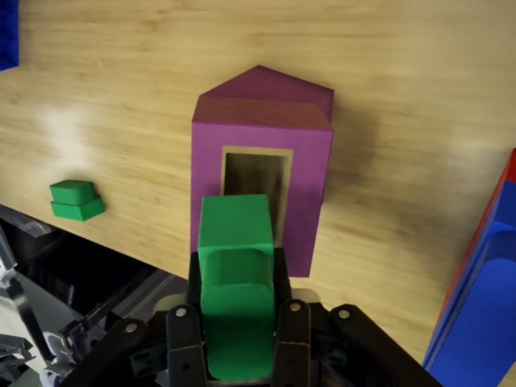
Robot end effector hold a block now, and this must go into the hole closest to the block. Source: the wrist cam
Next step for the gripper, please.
Swing the block's rear end 6° toward the viewer, pivoting on its leading end. Turn it 6° clockwise, as seen from its rear end. Move the block 9.2 mm to the right and 12.8 mm toward the viewer. Then push it straight in.

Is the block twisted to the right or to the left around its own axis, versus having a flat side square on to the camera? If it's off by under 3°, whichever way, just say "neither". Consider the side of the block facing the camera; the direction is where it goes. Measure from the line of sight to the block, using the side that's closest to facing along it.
neither
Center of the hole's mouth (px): [252, 209]
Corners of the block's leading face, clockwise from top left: [202, 196], [267, 193], [266, 286], [211, 289]
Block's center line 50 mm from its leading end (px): [239, 321]
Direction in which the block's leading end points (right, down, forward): [-0.06, -0.55, 0.83]
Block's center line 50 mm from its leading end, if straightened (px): [238, 312]
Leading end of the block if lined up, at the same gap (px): [254, 223]
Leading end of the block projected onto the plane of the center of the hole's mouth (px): [237, 230]
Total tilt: 6°
